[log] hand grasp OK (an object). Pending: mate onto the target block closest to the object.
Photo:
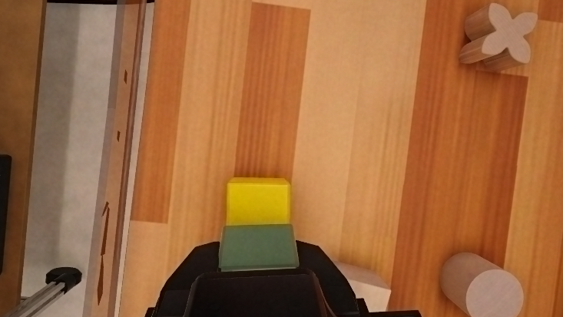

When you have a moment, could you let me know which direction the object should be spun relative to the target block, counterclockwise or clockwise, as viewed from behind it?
Clockwise
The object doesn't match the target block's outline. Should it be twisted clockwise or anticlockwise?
clockwise
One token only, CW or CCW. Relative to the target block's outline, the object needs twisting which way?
CW
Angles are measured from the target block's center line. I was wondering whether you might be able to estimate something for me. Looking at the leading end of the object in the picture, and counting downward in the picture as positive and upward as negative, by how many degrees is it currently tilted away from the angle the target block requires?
-20°
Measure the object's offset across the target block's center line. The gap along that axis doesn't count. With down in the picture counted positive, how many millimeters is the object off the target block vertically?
12.7 mm
